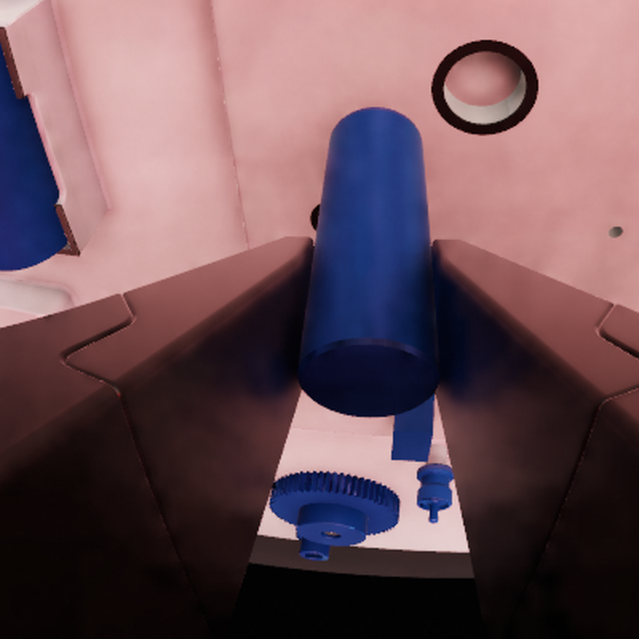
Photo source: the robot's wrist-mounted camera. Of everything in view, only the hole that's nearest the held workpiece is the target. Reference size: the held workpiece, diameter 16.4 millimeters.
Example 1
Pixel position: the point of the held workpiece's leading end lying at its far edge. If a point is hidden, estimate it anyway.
x=378, y=183
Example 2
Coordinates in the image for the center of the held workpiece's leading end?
x=375, y=146
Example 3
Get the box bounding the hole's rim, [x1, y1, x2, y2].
[443, 51, 526, 125]
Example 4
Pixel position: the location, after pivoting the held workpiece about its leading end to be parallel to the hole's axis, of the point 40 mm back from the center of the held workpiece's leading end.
x=351, y=324
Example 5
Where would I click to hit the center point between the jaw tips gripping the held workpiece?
x=381, y=261
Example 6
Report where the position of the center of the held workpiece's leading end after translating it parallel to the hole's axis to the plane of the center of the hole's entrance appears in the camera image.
x=383, y=87
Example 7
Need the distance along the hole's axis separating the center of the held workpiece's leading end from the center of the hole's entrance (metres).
0.022 m
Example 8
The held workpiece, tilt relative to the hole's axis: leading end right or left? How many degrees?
left, 3°
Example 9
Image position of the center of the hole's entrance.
x=485, y=89
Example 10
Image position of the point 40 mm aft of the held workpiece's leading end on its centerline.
x=370, y=325
